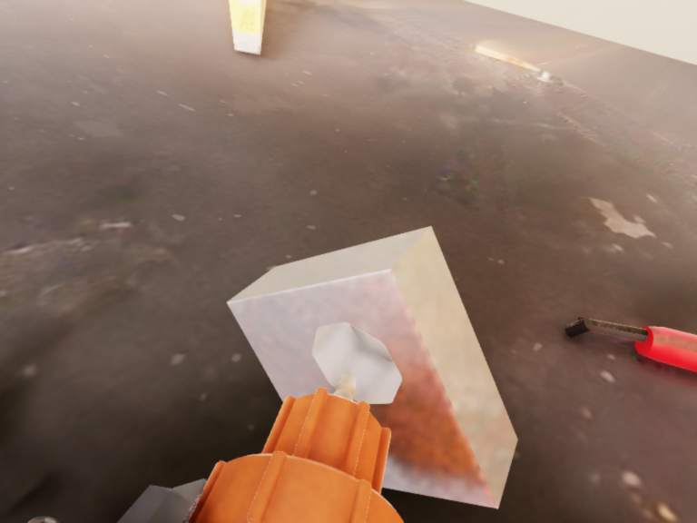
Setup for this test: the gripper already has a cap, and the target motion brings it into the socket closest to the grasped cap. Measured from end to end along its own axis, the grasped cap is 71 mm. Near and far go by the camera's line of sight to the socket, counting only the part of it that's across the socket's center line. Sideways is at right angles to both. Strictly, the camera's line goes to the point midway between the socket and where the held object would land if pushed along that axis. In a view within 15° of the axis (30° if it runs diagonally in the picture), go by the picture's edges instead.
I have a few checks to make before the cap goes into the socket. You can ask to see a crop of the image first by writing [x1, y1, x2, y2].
[220, 233, 510, 523]
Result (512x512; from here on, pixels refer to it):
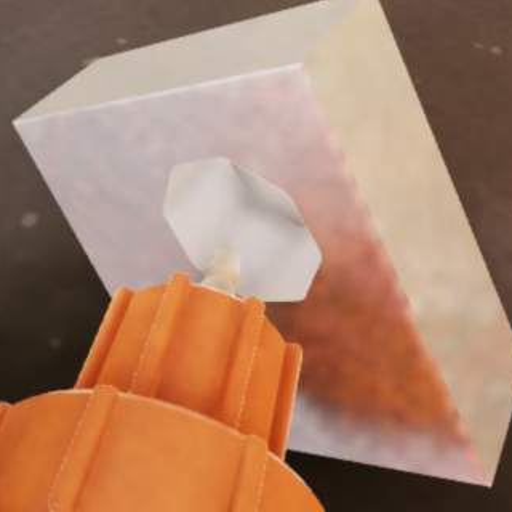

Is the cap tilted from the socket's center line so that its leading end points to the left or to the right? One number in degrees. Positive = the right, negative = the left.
-16.7

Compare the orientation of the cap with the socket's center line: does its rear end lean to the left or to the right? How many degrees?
16.7° right

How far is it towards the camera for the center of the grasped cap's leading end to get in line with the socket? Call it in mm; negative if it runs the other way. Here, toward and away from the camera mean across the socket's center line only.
-1

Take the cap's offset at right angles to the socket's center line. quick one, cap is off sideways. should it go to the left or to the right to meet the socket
to the left

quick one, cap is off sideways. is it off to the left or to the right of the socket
to the right
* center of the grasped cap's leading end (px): x=227, y=256
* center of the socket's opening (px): x=237, y=232
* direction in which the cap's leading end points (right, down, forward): [0.23, -0.56, 0.79]
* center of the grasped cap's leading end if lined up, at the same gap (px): x=221, y=253
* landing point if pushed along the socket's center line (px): x=243, y=235
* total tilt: 17.1°
